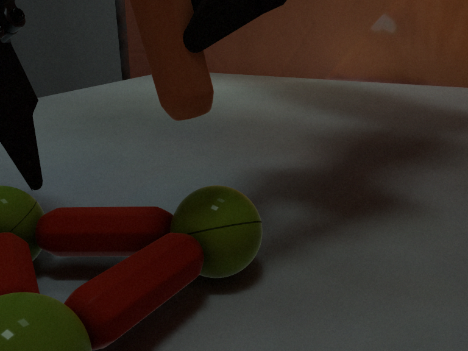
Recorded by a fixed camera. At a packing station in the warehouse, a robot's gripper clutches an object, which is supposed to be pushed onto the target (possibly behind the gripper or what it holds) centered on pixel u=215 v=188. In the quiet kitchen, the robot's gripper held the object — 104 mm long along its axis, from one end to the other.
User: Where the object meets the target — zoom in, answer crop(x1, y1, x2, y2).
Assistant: crop(100, 50, 300, 250)
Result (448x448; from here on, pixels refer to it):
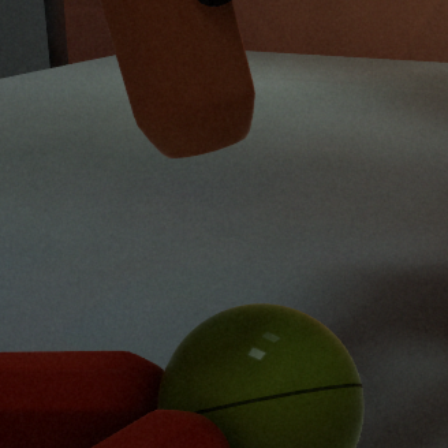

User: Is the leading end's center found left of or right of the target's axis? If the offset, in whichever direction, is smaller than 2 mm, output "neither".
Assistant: neither

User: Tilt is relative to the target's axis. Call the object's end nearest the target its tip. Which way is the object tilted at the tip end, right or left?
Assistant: Right

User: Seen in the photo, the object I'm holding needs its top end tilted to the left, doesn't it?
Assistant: No

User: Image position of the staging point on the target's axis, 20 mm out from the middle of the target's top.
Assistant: (254, 191)

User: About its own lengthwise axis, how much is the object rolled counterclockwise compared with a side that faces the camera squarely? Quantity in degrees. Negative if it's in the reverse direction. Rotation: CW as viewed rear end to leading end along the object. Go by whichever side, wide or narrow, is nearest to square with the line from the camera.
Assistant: -3.4

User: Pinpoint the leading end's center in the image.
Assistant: (252, 311)

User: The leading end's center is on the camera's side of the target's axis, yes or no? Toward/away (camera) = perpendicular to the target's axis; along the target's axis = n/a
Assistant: Yes

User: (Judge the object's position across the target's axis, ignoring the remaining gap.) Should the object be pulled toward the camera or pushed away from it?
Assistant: pushed

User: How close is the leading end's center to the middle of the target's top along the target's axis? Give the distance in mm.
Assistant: 3.1 mm

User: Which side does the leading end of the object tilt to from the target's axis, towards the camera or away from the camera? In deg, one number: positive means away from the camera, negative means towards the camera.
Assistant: -2.5

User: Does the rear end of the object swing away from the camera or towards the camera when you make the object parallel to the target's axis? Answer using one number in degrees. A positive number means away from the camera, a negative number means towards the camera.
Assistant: -2.5

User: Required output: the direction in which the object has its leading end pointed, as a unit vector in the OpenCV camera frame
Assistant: [0.23, 0.93, 0.30]

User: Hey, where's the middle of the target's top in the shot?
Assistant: (258, 310)

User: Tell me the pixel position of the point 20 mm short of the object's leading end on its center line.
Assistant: (219, 188)
